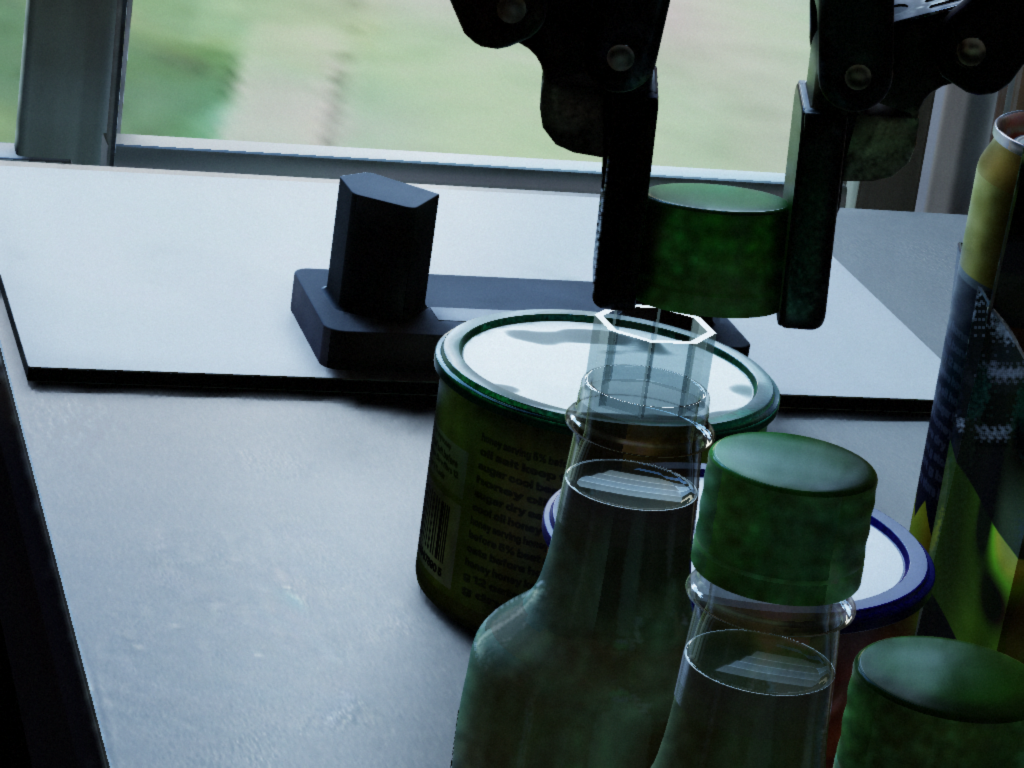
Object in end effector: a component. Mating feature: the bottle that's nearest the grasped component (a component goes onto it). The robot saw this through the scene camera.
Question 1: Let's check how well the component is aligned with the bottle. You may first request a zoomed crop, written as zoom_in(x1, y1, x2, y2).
zoom_in(540, 90, 850, 400)
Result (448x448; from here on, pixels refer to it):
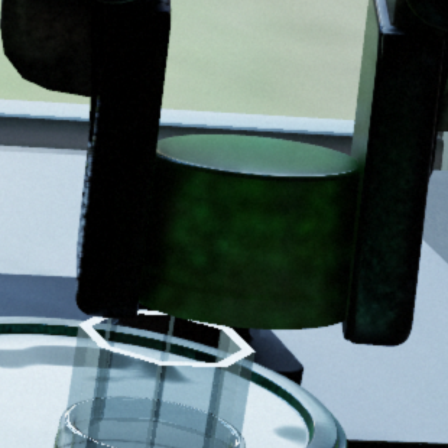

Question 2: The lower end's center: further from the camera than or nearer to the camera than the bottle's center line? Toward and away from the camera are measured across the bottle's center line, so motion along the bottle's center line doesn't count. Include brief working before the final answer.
Lower end at [241, 304], bottle at [167, 338]
Gap along the axis ≈ 4.5 mm
Pushed straight on, it lands at [236, 340]
Its miss has a component of 8.5 px further from the camera
Scale that way ≈ 2.65 px/mm
Offset = 8.5 / 2.65 = 3.2 mm
So: further

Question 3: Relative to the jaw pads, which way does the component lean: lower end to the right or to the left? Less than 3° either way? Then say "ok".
ok

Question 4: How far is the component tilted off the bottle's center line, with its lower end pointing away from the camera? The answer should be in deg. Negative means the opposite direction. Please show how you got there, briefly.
Lower end at [241, 304]
10 mm back along its center line: [249, 220]
If it were straight, that would be at [254, 222]
The difference has a component of 2.2 px further from the camera
At about 2.44 px/mm, that's 2.2 / 2.44 = 0.9 mm
Its top leans asin(0.9 / 10) = 5° that way, so its lower end points nearer to the camera
So: -5

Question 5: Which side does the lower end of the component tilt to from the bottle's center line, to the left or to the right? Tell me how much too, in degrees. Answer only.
3° right

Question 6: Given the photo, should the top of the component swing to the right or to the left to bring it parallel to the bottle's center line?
right

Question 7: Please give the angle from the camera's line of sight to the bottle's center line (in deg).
72

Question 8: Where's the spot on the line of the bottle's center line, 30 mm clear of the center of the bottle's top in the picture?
[205, 91]

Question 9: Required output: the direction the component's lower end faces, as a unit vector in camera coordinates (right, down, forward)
[-0.08, 0.97, 0.24]

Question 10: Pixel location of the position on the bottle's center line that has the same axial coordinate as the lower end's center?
[172, 301]
